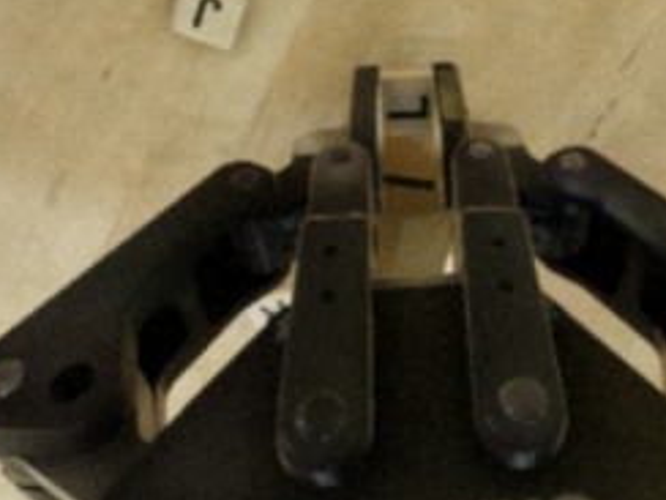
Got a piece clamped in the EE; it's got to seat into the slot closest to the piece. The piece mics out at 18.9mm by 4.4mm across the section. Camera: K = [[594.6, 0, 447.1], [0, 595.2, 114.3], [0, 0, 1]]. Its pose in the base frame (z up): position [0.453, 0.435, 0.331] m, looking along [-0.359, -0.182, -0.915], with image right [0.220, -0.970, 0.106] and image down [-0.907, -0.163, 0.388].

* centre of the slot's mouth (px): [402, 181]
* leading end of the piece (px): [409, 132]
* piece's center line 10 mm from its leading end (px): [408, 102]
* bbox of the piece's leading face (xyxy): [377, 127, 442, 137]
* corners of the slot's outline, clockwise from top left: [367, 171], [435, 181], [437, 191], [366, 181]
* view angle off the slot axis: 62°
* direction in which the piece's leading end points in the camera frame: [0.00, 0.87, 0.49]

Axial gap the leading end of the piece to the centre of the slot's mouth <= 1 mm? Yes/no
no
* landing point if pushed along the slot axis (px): [401, 171]
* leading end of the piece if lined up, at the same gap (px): [410, 141]

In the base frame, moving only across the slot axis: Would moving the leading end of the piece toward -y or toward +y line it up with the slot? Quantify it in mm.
0.1 mm -y

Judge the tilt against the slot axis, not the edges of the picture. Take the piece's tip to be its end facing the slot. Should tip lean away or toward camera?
toward

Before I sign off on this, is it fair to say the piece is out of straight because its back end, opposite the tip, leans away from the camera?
No

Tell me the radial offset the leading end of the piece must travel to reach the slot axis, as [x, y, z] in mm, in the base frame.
[0.0, -0.1, 5.9]

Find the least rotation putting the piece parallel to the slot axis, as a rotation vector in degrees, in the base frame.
[0, 6, -13]

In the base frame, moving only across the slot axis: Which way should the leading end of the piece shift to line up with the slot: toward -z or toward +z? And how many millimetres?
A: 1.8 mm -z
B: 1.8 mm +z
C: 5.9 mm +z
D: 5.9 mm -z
C

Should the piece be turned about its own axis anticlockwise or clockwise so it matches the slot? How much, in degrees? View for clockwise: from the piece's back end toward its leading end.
2° anticlockwise

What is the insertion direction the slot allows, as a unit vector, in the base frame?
[-1.00, 0.00, 0.00]
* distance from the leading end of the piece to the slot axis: 5.9 mm
